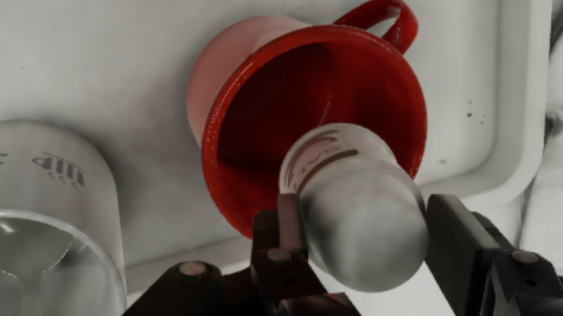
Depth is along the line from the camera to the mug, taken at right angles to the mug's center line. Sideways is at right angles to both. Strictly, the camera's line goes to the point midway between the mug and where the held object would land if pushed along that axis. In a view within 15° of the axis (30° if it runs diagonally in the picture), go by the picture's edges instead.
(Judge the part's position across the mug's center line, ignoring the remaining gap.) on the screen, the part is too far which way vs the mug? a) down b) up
a
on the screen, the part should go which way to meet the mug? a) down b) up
b
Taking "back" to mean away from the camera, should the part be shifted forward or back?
forward
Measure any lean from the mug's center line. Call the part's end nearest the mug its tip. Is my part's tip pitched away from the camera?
Yes.
